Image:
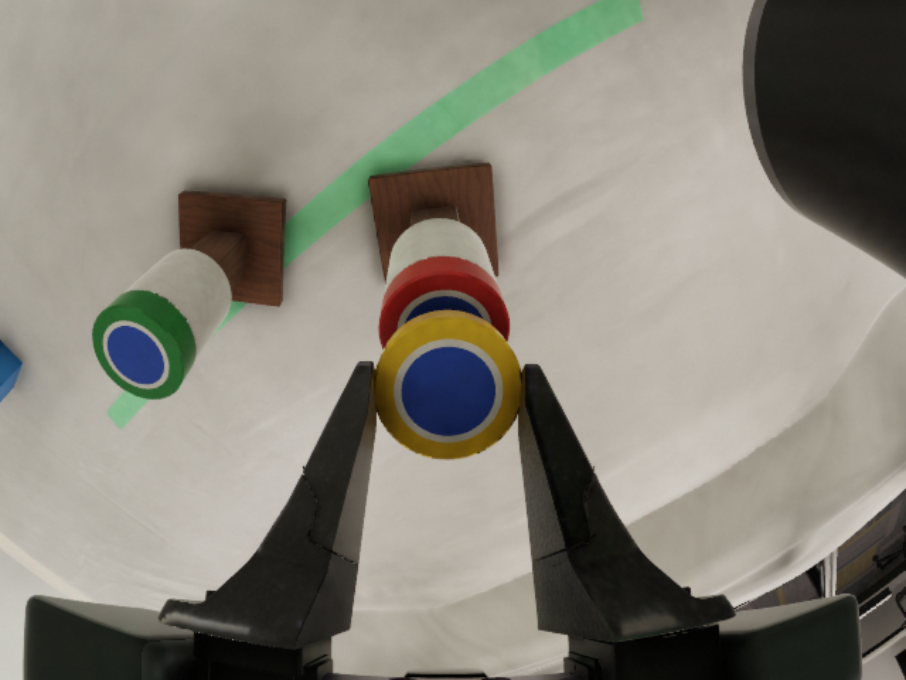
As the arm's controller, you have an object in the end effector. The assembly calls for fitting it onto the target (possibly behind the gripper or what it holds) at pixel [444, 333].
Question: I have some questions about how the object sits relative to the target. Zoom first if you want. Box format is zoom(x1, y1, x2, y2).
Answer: zoom(310, 240, 550, 480)
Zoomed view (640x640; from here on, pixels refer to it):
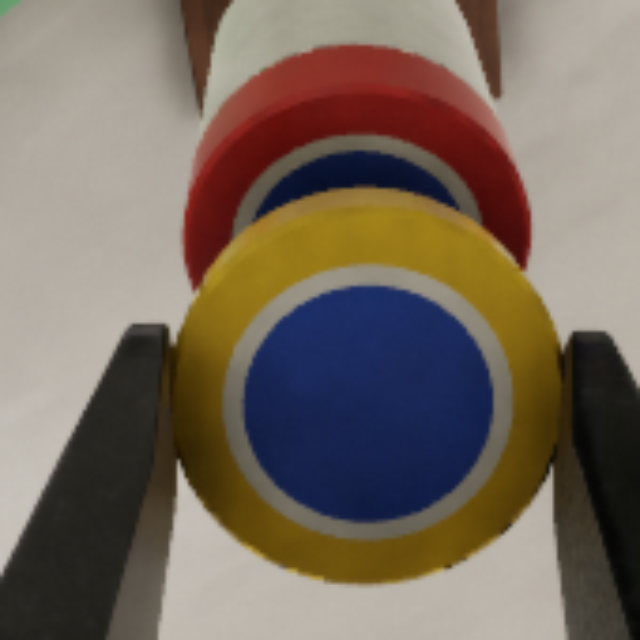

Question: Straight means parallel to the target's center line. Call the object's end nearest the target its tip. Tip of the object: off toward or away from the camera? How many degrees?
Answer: Away, 19°

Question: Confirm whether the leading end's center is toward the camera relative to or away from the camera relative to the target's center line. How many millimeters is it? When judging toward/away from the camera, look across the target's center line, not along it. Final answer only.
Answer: 7.7 mm away

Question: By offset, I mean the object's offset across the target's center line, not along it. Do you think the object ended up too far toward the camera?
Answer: No

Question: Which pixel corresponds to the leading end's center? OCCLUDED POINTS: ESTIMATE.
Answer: x=364, y=369

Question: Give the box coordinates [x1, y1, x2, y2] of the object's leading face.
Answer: [180, 186, 546, 537]

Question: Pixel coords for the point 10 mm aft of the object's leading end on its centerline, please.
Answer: x=367, y=398

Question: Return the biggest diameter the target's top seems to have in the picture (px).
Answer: 352

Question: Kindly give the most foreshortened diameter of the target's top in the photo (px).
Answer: 301

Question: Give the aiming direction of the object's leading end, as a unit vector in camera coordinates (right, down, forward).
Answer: [-0.04, -0.21, 0.98]

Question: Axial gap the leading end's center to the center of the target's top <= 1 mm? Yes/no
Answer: no

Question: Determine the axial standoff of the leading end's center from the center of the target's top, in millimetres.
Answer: 12.8

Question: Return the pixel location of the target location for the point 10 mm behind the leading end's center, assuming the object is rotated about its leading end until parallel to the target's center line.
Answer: x=368, y=426

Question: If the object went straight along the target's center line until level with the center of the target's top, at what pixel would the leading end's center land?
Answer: x=359, y=305
